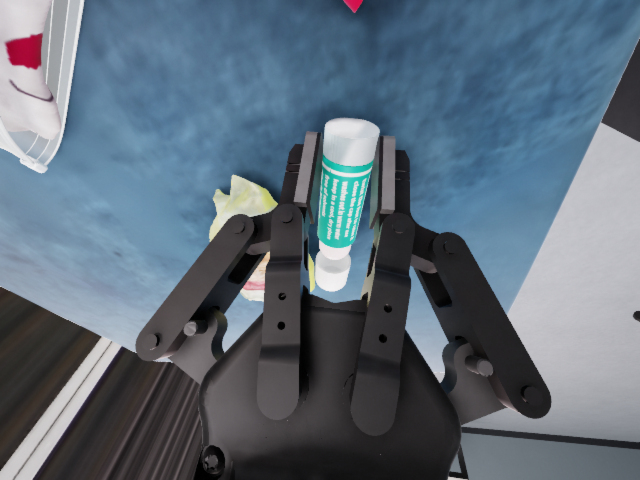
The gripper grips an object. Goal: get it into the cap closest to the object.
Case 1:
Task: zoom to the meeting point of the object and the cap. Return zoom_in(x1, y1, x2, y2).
zoom_in(260, 140, 450, 330)
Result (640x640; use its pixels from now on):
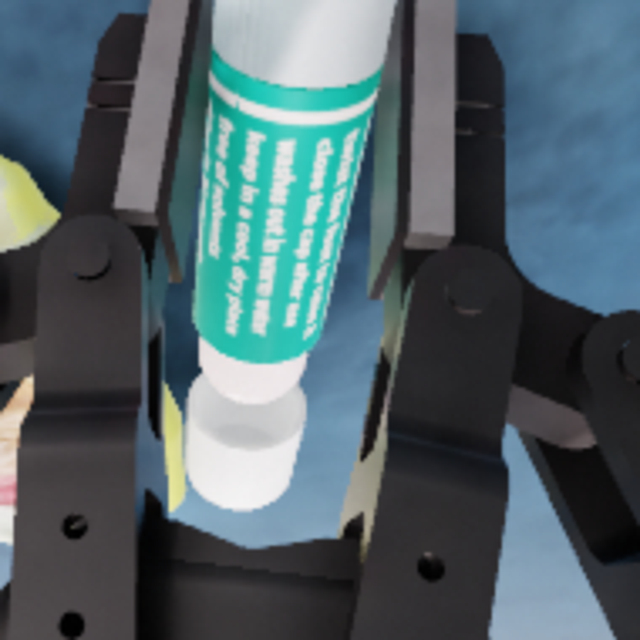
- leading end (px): (249, 370)
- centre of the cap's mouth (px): (247, 402)
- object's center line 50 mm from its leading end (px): (278, 175)
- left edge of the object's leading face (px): (206, 364)
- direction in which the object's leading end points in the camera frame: [-0.06, 0.70, 0.72]
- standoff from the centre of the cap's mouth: 8.2 mm
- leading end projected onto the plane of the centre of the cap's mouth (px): (246, 395)
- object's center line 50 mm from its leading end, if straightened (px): (275, 174)
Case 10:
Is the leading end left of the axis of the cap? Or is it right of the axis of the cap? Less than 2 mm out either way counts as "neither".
neither
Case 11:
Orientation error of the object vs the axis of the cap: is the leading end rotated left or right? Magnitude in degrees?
left, 1 degree
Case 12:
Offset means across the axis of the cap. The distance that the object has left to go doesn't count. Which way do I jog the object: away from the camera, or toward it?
toward
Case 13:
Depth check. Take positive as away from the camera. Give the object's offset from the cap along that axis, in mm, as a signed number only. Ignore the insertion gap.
+1.9
